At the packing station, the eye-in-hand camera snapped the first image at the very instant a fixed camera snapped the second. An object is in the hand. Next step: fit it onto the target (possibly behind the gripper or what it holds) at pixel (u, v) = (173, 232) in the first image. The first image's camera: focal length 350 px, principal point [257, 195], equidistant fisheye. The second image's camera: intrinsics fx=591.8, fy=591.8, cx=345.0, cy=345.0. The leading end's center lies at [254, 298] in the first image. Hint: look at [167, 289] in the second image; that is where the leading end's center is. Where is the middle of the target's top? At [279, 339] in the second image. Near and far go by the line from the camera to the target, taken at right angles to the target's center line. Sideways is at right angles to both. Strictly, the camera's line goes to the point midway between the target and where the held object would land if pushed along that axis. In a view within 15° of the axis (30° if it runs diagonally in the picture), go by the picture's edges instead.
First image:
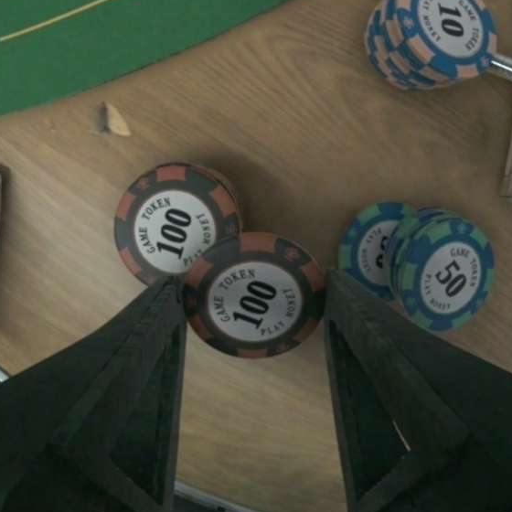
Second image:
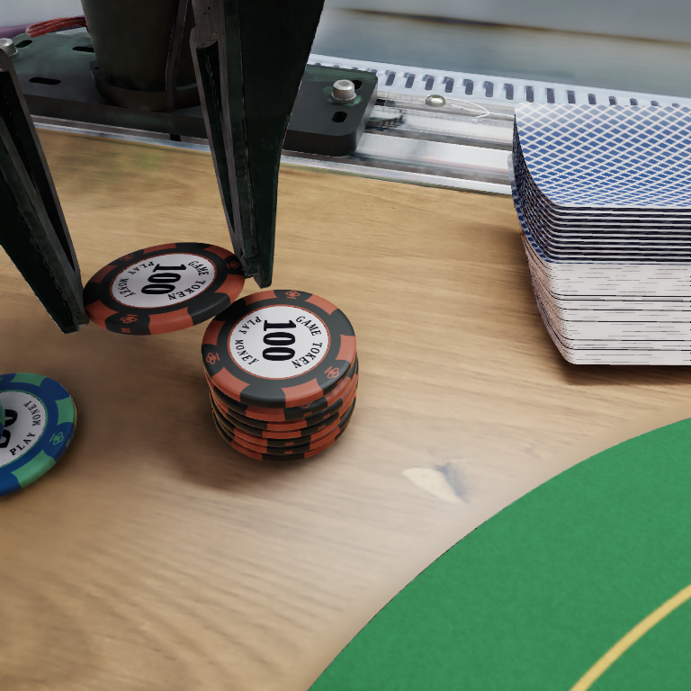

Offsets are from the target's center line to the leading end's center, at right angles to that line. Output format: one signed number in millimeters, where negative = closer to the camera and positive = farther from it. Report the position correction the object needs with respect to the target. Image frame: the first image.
-5.3

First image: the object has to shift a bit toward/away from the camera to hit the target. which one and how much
toward, 5.3 mm

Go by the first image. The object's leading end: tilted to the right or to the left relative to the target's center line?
left

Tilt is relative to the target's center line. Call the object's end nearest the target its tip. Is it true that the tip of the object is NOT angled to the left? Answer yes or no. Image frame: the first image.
no

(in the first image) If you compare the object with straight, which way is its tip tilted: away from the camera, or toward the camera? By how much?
Toward the camera, 8.8 degrees
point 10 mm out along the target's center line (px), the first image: [165, 238]
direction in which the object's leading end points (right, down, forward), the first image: [-0.03, -0.23, 0.97]
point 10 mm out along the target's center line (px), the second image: [276, 311]
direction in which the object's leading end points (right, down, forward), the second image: [0.05, 0.79, 0.61]
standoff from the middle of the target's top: 9.5 mm
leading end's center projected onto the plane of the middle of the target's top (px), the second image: [173, 316]
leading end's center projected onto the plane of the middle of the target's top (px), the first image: [254, 287]

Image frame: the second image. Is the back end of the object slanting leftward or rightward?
It slants leftward.
